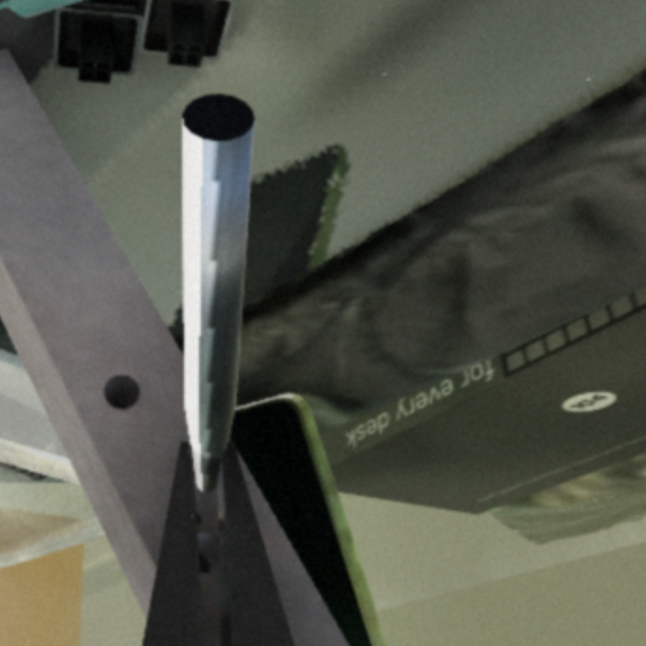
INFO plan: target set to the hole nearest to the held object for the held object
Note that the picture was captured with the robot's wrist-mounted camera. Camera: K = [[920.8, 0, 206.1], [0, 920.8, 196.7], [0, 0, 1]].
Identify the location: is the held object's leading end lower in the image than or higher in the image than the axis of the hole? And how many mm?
2.5 mm higher
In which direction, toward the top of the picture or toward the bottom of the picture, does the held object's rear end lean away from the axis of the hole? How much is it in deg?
9° up
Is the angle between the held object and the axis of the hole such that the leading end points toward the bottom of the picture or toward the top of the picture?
Down
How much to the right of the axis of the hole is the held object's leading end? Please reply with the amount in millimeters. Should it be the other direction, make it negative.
-5.1
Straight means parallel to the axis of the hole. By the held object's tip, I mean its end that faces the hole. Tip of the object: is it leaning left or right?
Right.
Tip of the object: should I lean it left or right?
Left.
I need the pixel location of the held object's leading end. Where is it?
[207, 482]
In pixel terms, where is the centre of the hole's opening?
[207, 552]
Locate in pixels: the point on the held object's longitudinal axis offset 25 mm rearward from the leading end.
[210, 374]
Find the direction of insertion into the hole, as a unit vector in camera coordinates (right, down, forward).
[-0.20, 0.56, 0.80]
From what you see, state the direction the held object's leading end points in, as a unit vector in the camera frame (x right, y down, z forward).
[-0.01, 0.70, 0.71]
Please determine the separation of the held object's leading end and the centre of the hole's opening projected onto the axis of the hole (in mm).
25.1
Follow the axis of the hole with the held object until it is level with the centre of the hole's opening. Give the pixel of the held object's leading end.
[174, 533]
